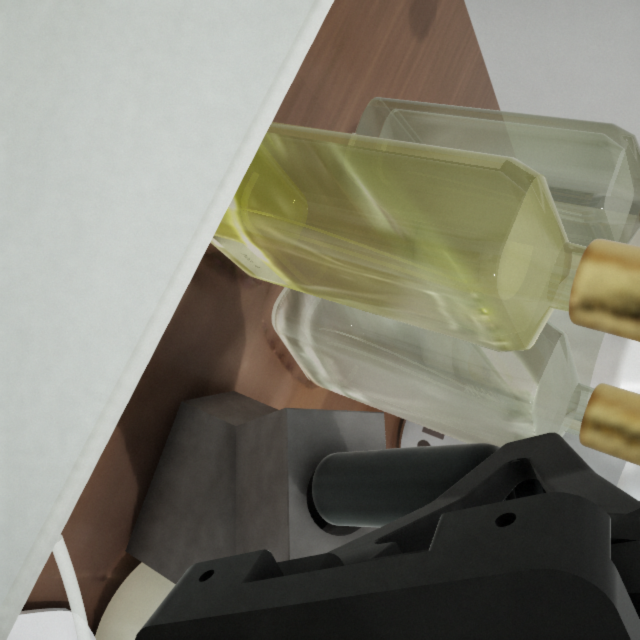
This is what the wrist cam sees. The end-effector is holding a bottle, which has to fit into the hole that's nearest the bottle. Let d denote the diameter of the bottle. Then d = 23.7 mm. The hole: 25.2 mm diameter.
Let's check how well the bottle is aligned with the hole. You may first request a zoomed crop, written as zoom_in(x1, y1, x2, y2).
zoom_in(270, 240, 640, 610)
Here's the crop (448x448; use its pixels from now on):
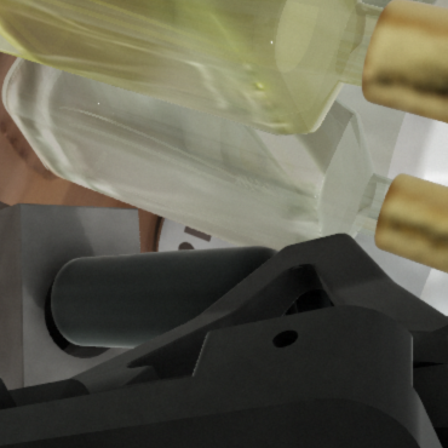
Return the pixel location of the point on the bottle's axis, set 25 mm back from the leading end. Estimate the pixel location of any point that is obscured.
[145, 300]
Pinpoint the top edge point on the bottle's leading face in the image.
[77, 258]
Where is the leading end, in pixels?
[79, 301]
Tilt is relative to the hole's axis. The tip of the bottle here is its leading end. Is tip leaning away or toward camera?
toward
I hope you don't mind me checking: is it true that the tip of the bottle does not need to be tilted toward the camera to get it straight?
Yes
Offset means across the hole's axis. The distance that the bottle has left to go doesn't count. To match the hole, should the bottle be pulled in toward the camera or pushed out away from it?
Pushed out
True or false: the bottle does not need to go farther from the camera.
False
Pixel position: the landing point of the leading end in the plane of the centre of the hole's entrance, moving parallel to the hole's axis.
[75, 301]
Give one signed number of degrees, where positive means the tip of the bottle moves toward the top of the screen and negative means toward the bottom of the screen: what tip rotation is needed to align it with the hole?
-3
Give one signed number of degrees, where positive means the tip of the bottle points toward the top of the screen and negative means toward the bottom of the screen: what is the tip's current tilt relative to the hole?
3
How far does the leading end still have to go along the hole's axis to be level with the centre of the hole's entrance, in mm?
2.6 mm
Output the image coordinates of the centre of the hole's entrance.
[84, 311]
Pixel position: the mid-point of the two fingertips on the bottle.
[338, 288]
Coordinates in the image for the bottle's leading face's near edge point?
[47, 304]
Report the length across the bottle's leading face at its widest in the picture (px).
87
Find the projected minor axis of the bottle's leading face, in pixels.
62
